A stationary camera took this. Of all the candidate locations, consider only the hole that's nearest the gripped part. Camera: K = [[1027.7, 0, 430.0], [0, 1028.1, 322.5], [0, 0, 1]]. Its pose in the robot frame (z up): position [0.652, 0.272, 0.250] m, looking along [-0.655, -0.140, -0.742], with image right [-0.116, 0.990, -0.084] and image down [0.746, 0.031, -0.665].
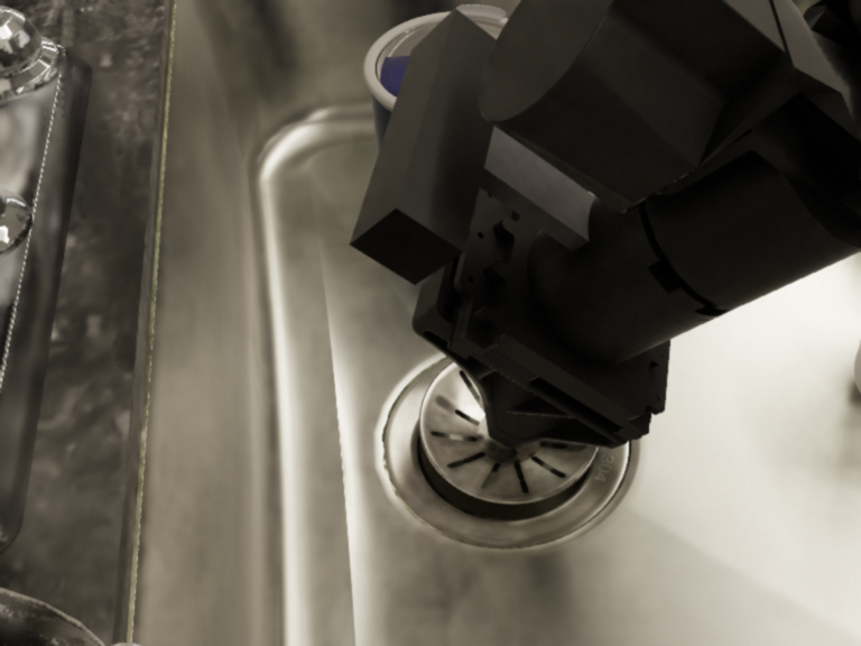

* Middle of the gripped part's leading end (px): x=508, y=437
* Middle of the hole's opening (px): x=505, y=436
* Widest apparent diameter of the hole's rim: 255 px
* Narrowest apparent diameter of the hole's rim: 210 px
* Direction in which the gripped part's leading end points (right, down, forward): [0.03, 0.60, 0.80]
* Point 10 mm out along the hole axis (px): x=504, y=424
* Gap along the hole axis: 5.4 mm
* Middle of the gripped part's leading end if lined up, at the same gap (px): x=504, y=430
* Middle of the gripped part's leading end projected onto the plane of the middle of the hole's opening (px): x=509, y=444
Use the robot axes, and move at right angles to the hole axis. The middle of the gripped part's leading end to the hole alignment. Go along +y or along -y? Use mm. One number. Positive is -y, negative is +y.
2.2
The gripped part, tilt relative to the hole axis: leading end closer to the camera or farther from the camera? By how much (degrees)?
5° farther
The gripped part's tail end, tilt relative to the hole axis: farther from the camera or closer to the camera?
Closer
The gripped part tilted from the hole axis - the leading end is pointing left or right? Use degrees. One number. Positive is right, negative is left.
-3
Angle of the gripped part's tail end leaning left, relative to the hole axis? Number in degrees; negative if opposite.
-3
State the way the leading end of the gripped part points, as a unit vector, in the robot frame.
[-0.08, -0.06, -0.99]
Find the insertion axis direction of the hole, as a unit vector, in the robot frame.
[0.00, 0.00, -1.00]
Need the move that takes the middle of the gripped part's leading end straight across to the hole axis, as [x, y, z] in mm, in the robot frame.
[-4.2, -2.2, 0.0]
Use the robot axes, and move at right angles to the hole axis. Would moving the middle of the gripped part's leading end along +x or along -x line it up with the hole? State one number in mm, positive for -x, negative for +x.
4.2
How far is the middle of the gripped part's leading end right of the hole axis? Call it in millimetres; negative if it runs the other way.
1.7
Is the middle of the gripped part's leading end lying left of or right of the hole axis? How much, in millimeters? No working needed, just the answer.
1.7 mm right
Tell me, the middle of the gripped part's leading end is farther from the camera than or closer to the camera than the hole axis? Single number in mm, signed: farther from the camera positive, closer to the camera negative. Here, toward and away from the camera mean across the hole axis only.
-4.4
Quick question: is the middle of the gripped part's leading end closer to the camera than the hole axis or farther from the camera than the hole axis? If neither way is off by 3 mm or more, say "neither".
Closer
